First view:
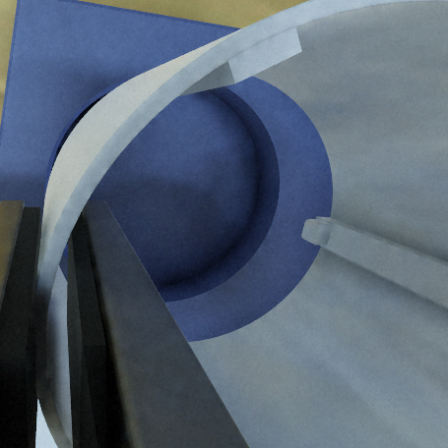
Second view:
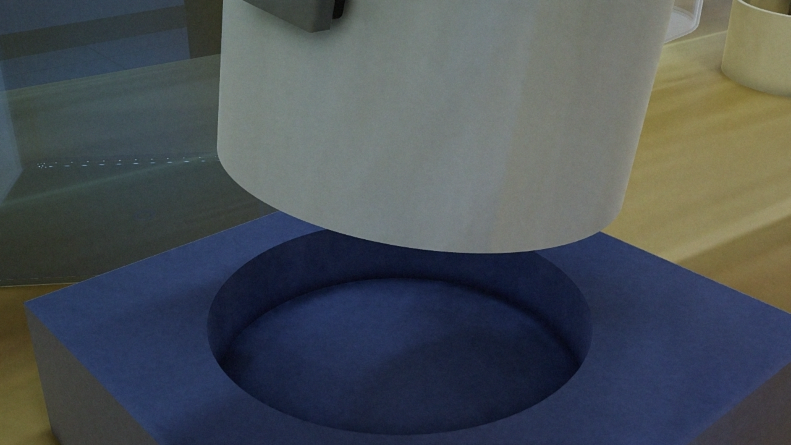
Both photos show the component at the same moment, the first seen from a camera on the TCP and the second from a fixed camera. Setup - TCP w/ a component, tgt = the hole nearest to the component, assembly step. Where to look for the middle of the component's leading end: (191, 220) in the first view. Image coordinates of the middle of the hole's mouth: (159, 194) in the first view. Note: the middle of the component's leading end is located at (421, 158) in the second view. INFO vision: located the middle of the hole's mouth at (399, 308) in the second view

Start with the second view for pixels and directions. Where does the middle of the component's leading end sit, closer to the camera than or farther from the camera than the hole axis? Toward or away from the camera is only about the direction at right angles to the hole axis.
Farther

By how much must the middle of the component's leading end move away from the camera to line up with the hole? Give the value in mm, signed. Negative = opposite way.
-1.2

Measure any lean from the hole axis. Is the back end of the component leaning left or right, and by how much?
Right, 7°

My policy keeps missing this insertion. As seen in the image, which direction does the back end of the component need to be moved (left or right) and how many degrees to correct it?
Left, 7 degrees

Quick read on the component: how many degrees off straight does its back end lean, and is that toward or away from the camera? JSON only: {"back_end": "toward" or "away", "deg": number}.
{"back_end": "away", "deg": 2}

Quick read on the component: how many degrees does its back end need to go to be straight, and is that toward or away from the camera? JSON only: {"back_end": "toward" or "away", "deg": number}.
{"back_end": "toward", "deg": 2}
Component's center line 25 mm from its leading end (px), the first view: (228, 249)
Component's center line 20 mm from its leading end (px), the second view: (435, 63)
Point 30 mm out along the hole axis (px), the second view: (400, 186)
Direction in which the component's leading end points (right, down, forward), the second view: [-0.12, 0.90, 0.43]
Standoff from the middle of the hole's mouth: 35.8 mm
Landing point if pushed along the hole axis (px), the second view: (419, 305)
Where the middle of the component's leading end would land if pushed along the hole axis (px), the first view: (168, 202)
